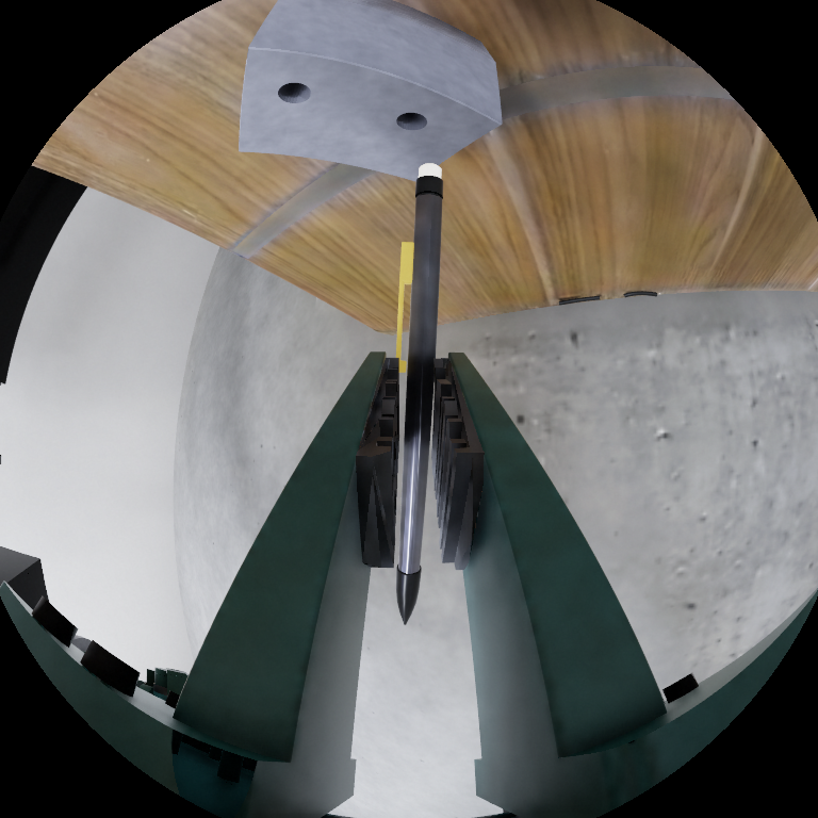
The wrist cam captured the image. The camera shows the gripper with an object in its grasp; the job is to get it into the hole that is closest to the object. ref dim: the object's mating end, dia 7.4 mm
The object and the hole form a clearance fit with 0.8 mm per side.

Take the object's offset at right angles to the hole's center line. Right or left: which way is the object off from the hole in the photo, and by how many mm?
Right, 6.0 mm
